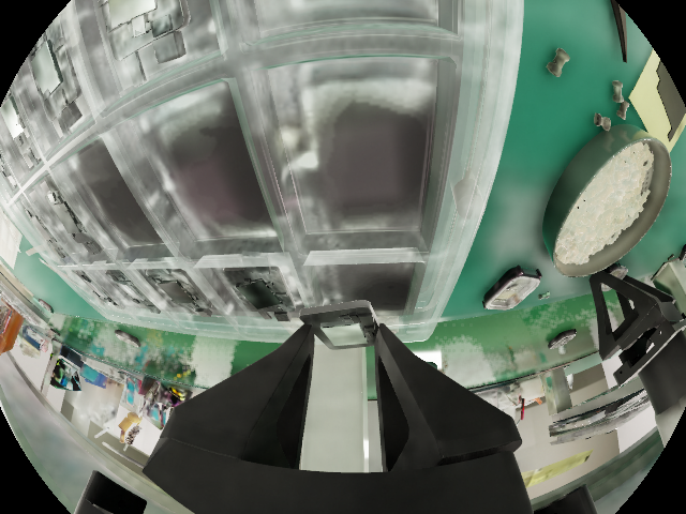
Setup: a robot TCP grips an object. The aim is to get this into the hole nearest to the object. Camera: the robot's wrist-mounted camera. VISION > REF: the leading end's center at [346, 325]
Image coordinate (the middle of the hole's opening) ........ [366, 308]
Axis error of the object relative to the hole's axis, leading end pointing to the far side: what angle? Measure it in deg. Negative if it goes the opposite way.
+1
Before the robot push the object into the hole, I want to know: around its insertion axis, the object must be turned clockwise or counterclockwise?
Clockwise
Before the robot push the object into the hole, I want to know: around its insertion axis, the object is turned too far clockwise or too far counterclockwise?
Too far counterclockwise
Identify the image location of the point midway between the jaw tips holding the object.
[345, 332]
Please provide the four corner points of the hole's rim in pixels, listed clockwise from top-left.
[304, 266], [426, 262], [405, 334], [326, 336]
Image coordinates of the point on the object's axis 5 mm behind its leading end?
[346, 335]
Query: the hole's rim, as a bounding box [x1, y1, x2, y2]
[304, 262, 426, 336]
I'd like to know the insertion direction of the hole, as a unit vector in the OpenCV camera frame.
[0.02, -0.75, 0.66]
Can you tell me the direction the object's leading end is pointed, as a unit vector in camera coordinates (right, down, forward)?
[0.03, -0.74, 0.67]
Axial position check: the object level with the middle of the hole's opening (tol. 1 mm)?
no
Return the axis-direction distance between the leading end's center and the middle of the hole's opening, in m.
0.009
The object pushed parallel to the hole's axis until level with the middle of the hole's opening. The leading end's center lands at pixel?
[346, 307]
